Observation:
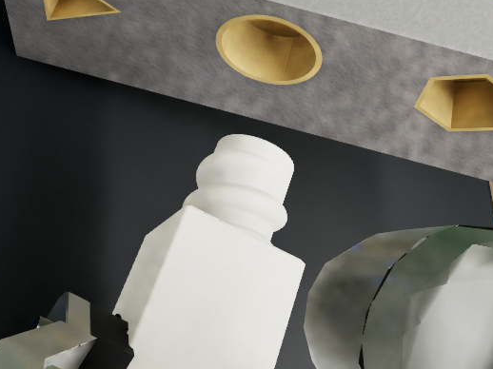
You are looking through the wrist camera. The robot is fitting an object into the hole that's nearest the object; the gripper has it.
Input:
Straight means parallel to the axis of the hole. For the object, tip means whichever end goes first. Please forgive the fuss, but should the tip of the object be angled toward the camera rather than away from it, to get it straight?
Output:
No
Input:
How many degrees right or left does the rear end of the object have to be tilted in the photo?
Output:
5° right.
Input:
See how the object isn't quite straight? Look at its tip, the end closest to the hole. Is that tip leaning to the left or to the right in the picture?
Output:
Right
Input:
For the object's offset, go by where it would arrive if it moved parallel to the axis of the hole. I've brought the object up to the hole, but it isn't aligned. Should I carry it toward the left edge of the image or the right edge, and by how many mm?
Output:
The left edge, 3.9 mm
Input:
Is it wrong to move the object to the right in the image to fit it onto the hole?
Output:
Yes
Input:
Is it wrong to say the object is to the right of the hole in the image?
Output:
No
